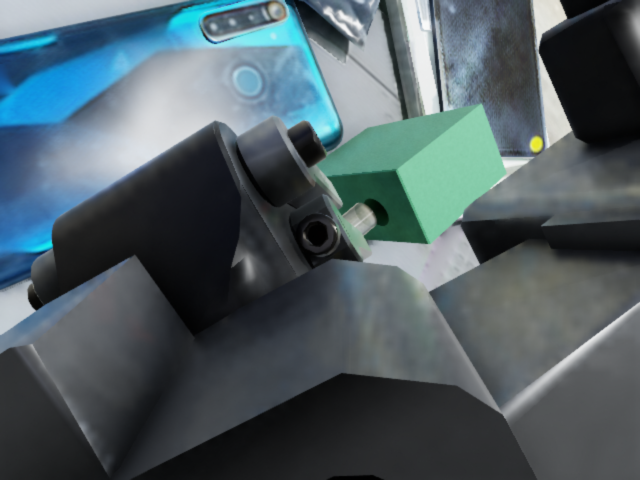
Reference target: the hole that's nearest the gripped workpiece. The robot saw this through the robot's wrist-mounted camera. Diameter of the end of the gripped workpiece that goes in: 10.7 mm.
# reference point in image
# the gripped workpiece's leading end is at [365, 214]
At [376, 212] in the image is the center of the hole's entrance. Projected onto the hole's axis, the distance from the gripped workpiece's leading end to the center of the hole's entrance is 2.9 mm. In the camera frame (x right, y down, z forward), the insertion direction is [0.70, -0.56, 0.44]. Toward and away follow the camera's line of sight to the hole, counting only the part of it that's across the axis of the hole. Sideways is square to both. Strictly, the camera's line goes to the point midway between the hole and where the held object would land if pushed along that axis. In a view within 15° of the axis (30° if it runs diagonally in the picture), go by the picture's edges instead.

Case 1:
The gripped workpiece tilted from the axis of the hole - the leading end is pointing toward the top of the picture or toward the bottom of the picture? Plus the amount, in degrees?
1° up
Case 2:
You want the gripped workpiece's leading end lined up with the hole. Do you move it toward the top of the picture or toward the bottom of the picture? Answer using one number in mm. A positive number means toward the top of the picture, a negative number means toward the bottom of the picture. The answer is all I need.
-1.7
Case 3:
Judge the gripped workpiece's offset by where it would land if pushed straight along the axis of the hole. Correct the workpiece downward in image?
Yes
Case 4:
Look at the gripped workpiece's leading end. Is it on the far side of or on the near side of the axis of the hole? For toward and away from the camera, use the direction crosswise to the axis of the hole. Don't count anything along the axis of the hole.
far side
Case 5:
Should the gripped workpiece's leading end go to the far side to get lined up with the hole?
no
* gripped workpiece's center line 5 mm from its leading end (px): [356, 222]
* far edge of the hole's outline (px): [369, 217]
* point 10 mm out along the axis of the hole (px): [358, 227]
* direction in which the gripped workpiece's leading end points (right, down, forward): [0.69, -0.57, 0.45]
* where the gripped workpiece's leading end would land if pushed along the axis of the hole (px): [370, 210]
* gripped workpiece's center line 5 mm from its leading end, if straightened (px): [356, 222]
